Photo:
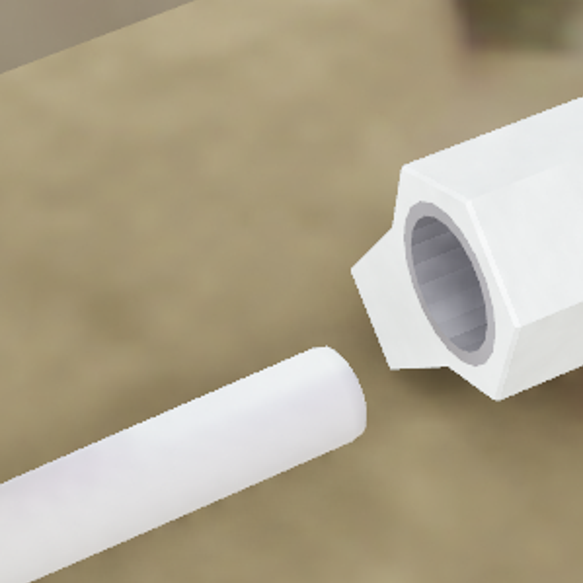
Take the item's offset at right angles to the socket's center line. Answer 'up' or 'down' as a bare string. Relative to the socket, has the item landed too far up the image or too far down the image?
down
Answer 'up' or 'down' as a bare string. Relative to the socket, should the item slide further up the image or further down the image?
up
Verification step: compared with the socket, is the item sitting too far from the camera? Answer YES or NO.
YES
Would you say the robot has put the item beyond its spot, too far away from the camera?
Yes
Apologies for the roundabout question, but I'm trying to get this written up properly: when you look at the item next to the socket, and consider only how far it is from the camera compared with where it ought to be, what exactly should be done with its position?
Move it closer to the camera
